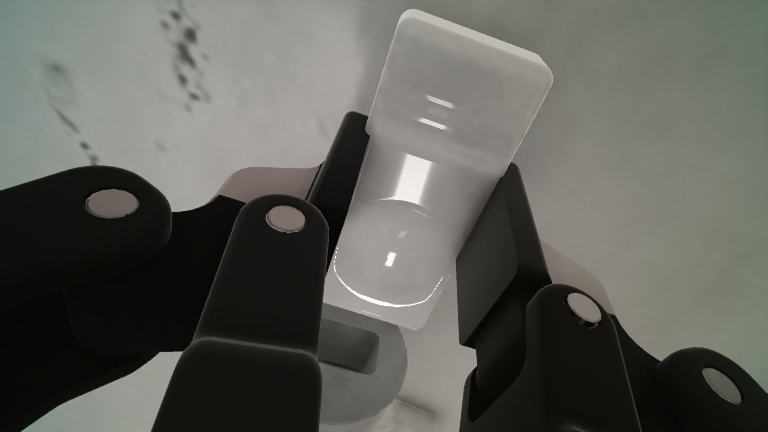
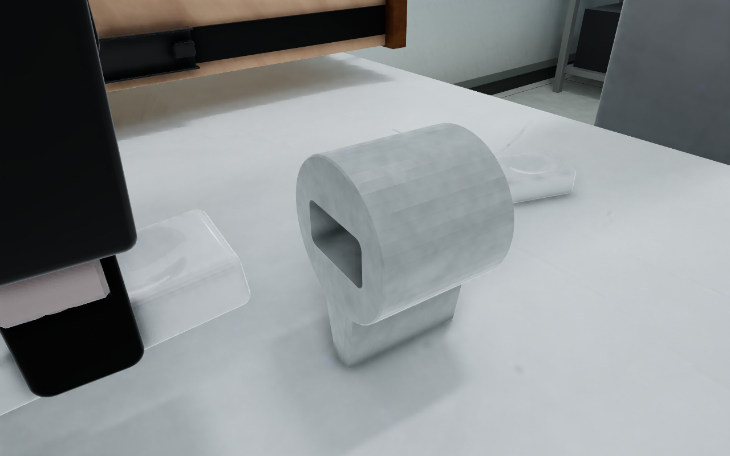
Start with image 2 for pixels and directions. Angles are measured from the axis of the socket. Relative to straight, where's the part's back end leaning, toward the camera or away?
It's leaning away from the camera.
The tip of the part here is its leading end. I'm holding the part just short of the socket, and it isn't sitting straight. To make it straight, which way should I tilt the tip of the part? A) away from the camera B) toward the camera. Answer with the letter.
A
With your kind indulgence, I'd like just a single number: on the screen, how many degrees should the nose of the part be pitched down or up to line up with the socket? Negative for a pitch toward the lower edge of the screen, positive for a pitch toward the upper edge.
-4°
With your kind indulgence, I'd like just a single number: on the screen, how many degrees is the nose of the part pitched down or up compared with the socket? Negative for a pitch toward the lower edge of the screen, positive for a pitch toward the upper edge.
+4°
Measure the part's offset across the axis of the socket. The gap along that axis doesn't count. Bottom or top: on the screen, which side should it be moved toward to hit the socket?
bottom
